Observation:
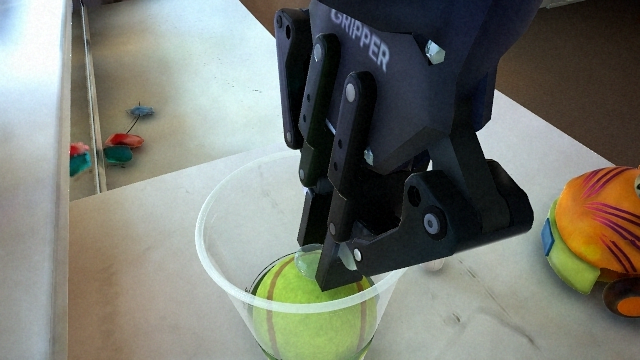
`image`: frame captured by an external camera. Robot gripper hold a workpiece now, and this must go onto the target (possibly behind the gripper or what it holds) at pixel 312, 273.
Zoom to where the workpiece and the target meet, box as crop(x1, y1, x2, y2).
crop(270, 220, 370, 320)
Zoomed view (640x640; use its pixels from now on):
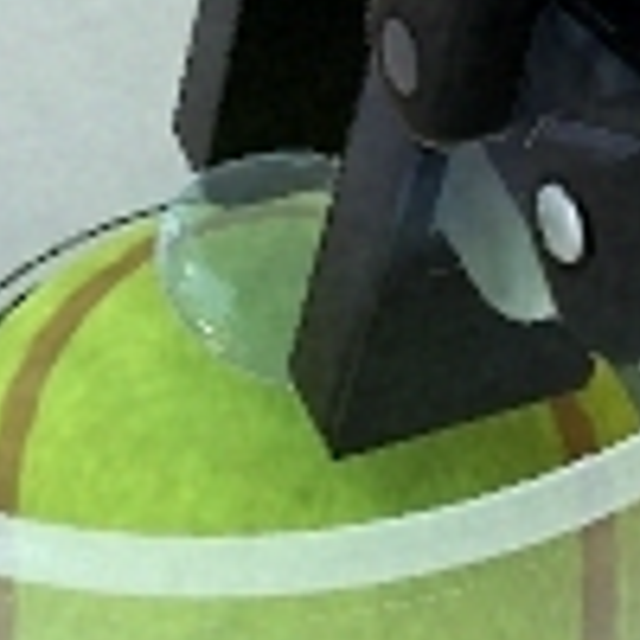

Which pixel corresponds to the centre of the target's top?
(269, 342)

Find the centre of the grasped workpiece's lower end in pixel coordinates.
(286, 291)

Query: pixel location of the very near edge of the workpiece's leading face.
(294, 402)

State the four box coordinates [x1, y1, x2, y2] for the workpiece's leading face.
[154, 188, 416, 402]

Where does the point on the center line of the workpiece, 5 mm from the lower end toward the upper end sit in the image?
(303, 247)

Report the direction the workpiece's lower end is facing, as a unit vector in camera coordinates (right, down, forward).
[-0.25, 0.75, 0.61]

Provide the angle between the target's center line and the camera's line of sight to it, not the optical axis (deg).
38.9

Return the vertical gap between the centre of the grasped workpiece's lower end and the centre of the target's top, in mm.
6

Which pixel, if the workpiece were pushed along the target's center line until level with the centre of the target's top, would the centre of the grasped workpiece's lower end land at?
(290, 345)

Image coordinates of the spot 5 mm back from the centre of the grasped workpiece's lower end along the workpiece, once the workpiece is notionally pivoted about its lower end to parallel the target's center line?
(284, 246)

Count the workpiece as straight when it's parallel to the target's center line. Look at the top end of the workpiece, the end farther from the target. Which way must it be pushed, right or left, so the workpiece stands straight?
Left

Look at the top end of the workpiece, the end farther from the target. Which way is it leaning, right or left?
Right

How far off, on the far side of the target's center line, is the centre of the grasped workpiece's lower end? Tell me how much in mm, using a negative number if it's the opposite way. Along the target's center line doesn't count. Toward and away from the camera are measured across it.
0
